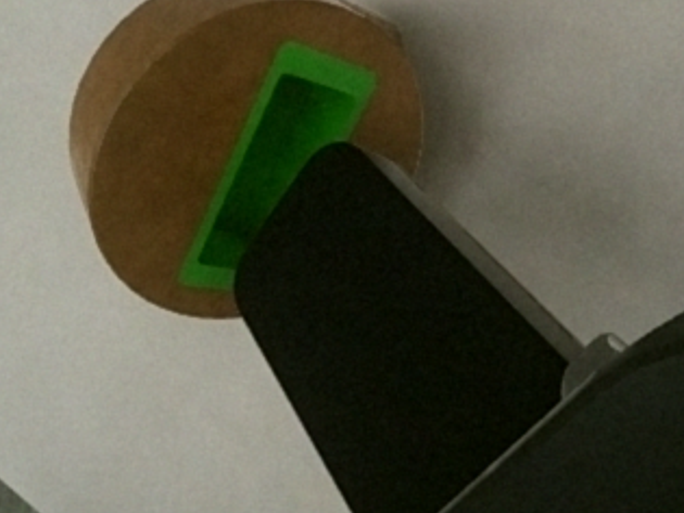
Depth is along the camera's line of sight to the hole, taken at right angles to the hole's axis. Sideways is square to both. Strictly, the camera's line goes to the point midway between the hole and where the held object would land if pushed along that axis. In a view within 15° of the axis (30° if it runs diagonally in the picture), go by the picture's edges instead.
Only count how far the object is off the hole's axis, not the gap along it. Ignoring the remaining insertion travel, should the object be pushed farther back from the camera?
No.

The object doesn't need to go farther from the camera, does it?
No, it doesn't.

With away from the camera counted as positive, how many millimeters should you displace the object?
-5.3 mm

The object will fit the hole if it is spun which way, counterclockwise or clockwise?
counterclockwise

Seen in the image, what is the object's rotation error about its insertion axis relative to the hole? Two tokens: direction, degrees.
clockwise 8

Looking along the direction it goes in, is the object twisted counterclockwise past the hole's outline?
No.

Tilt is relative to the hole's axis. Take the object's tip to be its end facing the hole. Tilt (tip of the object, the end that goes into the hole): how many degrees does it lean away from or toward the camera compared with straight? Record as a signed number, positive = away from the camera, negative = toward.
-6°
